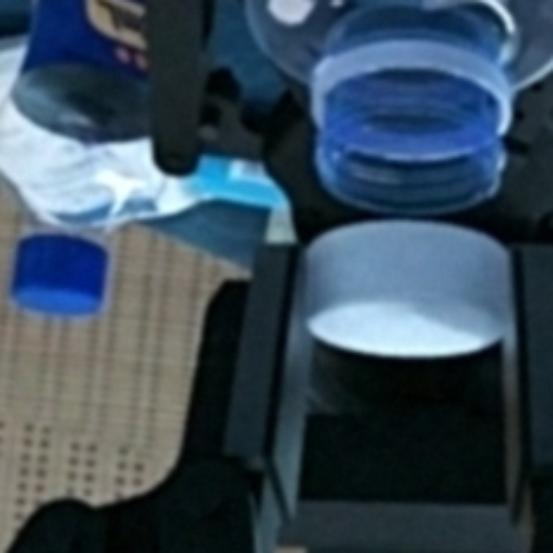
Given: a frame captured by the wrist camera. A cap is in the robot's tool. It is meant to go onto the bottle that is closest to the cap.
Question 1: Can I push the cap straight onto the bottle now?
No. Shift the cap 6.1 mm to the near side. Then push it straight on.
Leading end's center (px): (408, 258)
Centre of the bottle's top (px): (409, 179)
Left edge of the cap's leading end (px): (307, 255)
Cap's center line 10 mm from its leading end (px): (406, 319)
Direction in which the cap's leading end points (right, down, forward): [0.05, -0.97, 0.24]
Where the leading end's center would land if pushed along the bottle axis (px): (410, 196)
